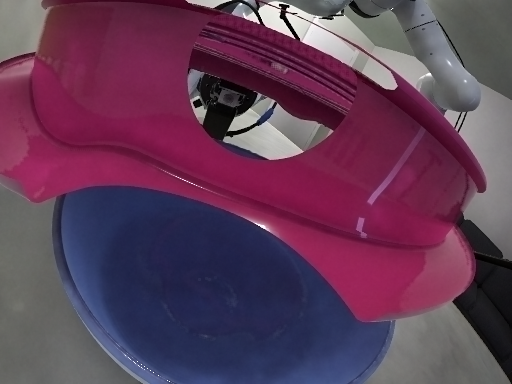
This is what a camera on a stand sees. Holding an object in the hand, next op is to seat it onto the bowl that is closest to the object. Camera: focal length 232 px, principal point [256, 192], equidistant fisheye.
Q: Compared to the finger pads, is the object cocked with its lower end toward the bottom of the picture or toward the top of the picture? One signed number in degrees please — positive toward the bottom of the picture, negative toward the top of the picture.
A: +82.7

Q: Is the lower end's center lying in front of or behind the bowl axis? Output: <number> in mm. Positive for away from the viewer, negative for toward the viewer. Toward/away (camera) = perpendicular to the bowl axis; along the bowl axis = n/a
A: +12

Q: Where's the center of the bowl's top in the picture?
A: [256, 210]

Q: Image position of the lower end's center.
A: [252, 116]

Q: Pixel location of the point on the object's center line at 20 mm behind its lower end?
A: [272, 72]

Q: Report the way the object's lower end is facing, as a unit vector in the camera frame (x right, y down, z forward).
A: [-0.40, 0.81, 0.43]

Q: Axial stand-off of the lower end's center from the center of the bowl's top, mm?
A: 32 mm

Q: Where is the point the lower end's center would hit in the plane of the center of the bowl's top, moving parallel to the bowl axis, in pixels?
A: [223, 180]

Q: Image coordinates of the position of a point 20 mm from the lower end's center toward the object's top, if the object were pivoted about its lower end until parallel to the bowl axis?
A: [273, 73]
